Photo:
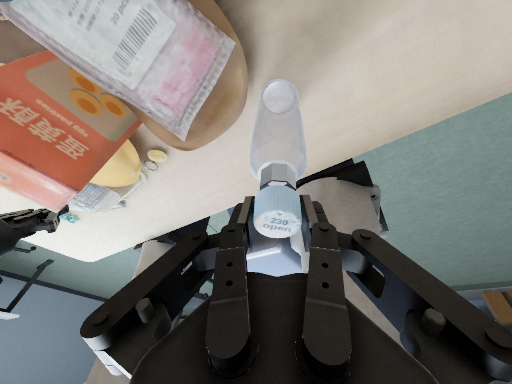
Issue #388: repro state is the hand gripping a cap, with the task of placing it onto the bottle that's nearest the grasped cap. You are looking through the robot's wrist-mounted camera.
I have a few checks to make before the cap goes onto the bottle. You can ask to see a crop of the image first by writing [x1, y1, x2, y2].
[220, 150, 320, 250]
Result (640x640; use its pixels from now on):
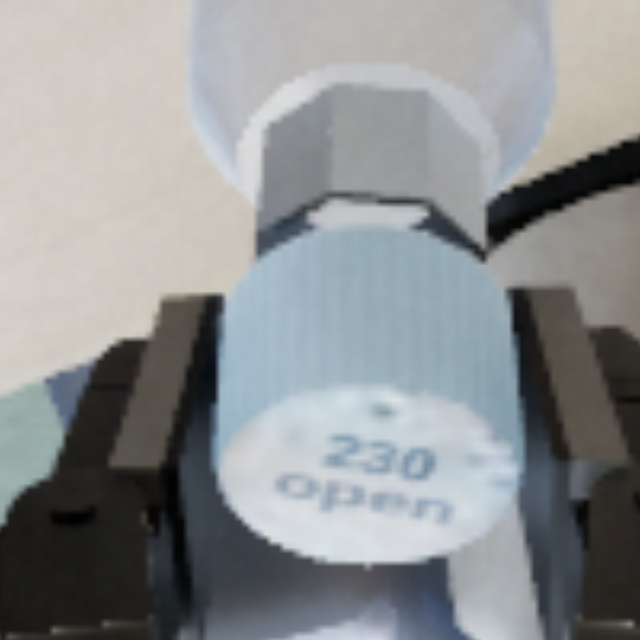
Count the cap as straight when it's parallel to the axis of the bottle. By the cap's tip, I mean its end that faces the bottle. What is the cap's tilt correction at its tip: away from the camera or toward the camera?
The tip needs 4° toward the camera.
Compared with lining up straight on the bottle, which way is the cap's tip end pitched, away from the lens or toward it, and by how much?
Away from the lens, 4°
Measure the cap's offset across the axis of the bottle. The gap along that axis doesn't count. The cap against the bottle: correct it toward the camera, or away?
toward the camera
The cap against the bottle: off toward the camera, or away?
away
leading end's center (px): (366, 327)
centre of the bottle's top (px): (365, 276)
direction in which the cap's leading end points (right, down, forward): [0.07, -0.70, 0.71]
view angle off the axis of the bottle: 48°
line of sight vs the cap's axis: 47°
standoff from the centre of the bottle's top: 3.7 mm
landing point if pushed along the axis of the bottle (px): (366, 303)
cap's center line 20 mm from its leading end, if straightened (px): (364, 471)
